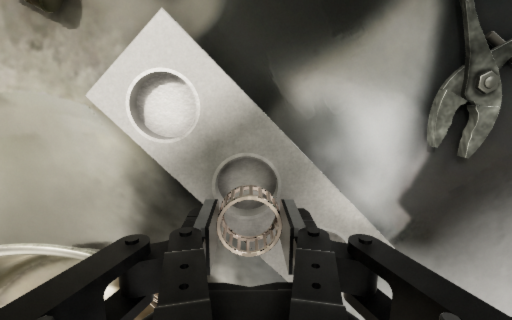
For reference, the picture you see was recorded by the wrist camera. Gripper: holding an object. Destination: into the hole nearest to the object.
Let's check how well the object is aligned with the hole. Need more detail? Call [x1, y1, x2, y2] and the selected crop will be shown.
[180, 130, 320, 270]
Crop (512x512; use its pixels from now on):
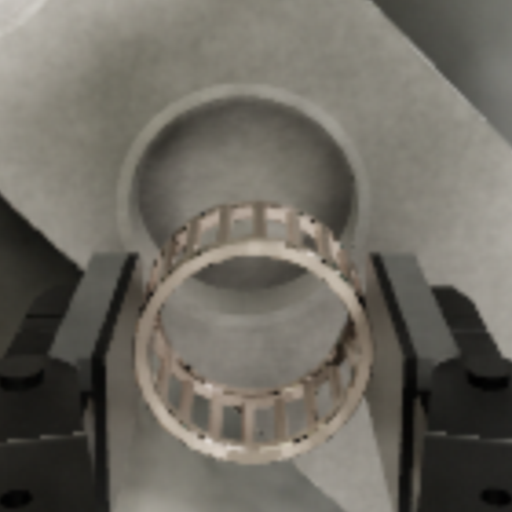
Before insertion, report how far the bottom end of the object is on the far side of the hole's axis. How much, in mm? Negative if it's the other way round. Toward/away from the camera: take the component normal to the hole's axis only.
10
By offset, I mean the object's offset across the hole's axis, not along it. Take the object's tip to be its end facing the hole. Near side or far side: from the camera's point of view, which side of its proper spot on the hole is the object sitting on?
Far side
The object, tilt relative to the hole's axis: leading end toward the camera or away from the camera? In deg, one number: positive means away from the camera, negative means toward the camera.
0.0
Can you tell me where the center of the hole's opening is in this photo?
[243, 208]
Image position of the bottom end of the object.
[253, 303]
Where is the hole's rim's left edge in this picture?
[128, 202]
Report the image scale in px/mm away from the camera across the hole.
5.8
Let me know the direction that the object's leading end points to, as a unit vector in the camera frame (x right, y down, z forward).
[-0.02, -0.22, 0.98]
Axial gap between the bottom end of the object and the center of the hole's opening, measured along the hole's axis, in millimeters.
15 mm
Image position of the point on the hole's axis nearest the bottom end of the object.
[241, 238]
